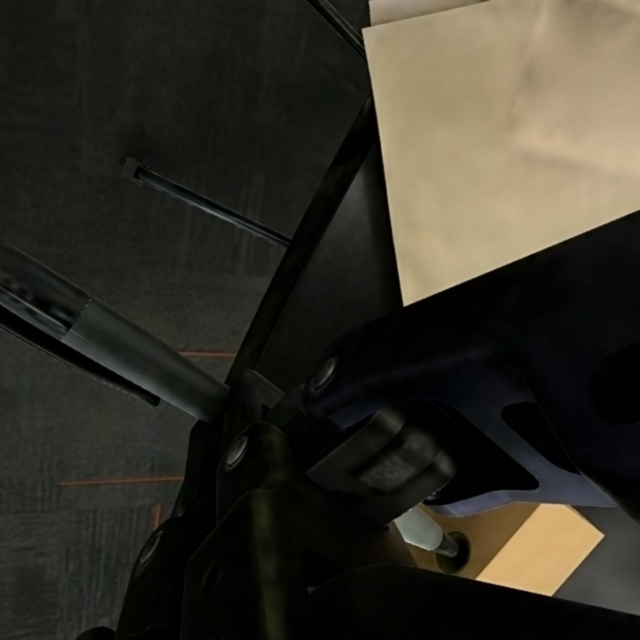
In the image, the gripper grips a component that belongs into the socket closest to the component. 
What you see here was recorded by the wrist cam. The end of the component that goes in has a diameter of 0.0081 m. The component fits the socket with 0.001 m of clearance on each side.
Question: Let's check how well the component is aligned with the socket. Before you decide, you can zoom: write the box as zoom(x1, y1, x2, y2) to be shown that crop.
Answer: zoom(380, 490, 510, 620)
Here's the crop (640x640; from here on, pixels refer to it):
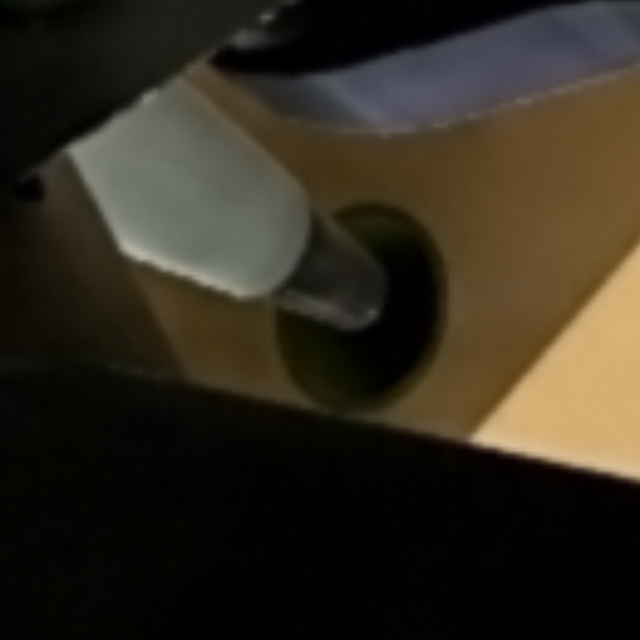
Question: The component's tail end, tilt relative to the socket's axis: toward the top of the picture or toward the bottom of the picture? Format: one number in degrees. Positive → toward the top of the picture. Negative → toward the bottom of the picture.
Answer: 2
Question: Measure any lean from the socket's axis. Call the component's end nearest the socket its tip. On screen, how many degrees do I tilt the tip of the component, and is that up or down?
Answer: 2°, up
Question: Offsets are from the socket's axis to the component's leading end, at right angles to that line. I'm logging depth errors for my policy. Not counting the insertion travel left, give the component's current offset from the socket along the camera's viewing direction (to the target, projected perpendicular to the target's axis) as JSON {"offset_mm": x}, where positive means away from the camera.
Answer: {"offset_mm": -2}
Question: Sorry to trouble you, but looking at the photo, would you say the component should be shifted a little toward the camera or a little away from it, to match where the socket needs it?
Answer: away
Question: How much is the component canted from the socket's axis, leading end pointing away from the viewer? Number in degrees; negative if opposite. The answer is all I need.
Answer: -6
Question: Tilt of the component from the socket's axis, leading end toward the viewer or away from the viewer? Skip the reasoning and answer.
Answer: toward
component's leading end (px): (360, 295)
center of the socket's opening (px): (360, 306)
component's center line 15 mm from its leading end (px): (178, 183)
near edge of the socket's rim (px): (428, 345)
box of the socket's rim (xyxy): [285, 215, 437, 401]
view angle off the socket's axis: 38 degrees
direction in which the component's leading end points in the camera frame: [0.73, 0.56, 0.39]
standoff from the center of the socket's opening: 3 mm
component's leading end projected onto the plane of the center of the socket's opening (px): (386, 310)
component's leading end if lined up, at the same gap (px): (333, 292)
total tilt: 6 degrees
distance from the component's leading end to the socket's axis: 2 mm
